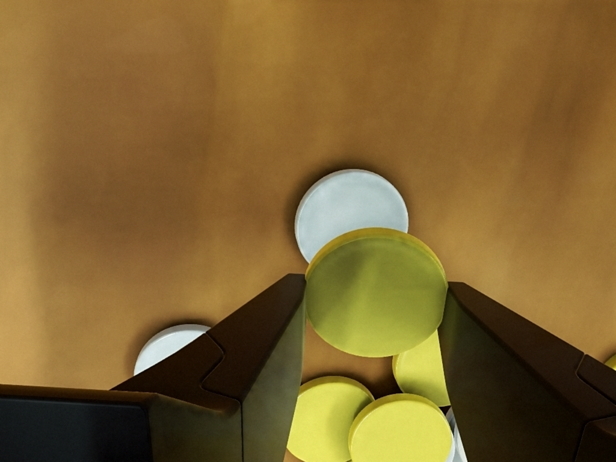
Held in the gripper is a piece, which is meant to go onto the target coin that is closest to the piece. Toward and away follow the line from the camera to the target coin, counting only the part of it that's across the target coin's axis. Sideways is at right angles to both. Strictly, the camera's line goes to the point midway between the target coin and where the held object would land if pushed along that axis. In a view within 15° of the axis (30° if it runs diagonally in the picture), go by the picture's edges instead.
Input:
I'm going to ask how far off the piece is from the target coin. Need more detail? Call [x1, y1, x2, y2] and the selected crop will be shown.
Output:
[160, 30, 500, 370]
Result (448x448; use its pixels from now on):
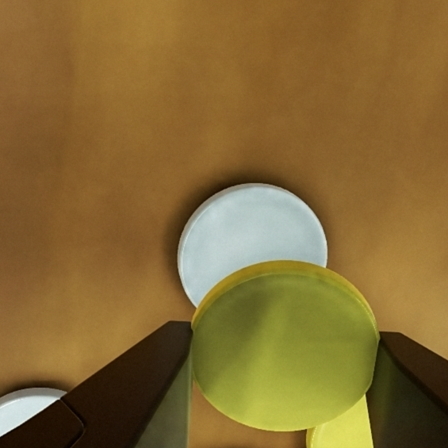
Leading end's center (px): [282, 342]
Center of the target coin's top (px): [254, 261]
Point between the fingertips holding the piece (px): [274, 358]
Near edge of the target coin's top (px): [217, 197]
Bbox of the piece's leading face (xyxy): [188, 258, 377, 417]
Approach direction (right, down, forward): [-0.12, -0.33, 0.94]
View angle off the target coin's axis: 22°
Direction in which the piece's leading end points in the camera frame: [0.06, -0.44, 0.90]
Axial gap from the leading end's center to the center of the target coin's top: 27.6 mm
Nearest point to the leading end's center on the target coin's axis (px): [291, 320]

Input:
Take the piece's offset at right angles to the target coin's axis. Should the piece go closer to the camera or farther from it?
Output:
Closer

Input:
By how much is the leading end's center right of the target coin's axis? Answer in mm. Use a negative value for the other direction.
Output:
-3.0

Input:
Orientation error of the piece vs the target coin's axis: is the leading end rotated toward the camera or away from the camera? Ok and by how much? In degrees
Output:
Toward, 1°

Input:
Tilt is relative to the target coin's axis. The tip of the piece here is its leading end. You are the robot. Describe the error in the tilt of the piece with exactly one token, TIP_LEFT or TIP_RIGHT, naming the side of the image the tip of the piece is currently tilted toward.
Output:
TIP_RIGHT
